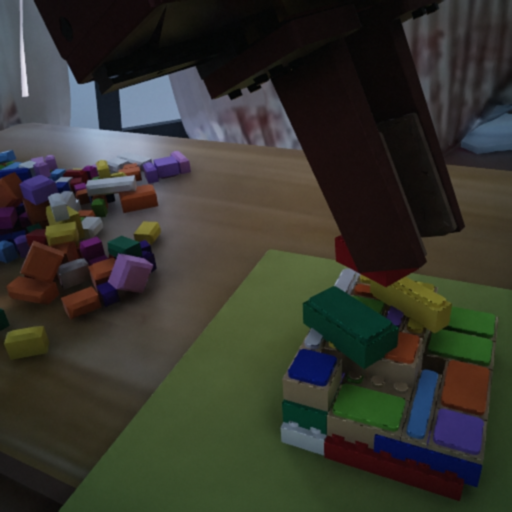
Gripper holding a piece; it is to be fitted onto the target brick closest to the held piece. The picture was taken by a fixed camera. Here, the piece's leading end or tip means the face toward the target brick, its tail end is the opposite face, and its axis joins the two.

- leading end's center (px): [376, 265]
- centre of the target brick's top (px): [348, 310]
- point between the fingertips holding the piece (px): [410, 247]
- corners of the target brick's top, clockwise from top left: [306, 298], [334, 284], [395, 322], [365, 340]
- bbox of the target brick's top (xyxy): [306, 284, 395, 340]
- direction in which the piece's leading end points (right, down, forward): [0.12, 0.86, 0.49]
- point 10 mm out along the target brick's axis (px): [349, 286]
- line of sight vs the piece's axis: 59°
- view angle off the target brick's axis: 53°
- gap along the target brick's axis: 14 mm
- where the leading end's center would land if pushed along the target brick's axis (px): [374, 297]

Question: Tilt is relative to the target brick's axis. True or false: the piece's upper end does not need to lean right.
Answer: false

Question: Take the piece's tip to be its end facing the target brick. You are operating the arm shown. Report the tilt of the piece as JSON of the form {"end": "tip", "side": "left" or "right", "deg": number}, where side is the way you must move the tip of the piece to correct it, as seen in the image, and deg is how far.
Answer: {"end": "tip", "side": "left", "deg": 3}

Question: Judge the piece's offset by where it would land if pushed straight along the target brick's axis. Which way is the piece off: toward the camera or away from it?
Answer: Away from the camera, 9 mm.

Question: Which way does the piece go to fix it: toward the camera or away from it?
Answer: Toward the camera, 9 mm.

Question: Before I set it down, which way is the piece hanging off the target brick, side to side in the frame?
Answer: Right

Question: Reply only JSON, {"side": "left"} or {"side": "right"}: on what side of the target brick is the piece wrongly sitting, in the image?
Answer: {"side": "right"}

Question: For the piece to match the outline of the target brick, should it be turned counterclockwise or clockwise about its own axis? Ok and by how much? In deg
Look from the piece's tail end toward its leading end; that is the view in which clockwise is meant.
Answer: 0°
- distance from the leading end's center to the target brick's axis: 12 mm
